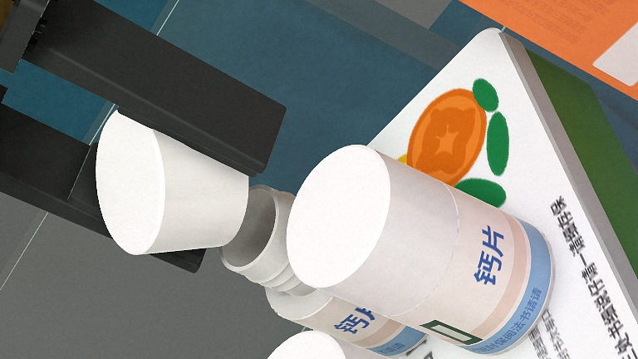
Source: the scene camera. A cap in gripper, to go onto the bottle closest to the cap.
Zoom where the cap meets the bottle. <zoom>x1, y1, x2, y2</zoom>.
<zoom>80, 59, 380, 359</zoom>
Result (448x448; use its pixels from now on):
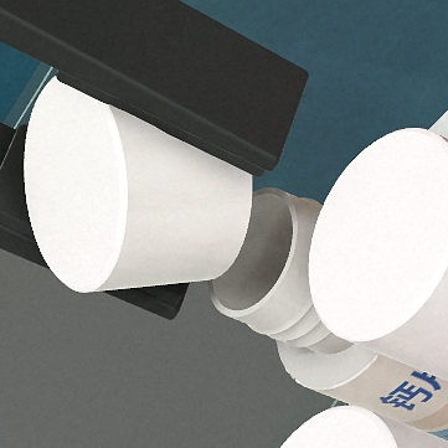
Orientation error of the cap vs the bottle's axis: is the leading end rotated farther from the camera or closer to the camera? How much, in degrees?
Closer, 2°
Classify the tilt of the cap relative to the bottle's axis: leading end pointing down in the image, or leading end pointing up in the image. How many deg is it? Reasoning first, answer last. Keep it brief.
Leading end at (199, 171)
20 mm back along its center line: (103, 179)
If it were straight, that would be at (114, 135)
The difference has a component of 45.4 px down in the image
At about 5.5 px/mm, that's 45.4 / 5.5 = 8.3 mm
Its tail end leans asin(8.3 / 20) = 25° that way, so its leading end points up in the image
=> Up, 25°
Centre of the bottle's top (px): (251, 251)
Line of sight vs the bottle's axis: 55°
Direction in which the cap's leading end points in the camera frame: [0.85, -0.07, 0.53]
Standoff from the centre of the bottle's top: 18.5 mm
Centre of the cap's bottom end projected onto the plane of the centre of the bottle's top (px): (273, 204)
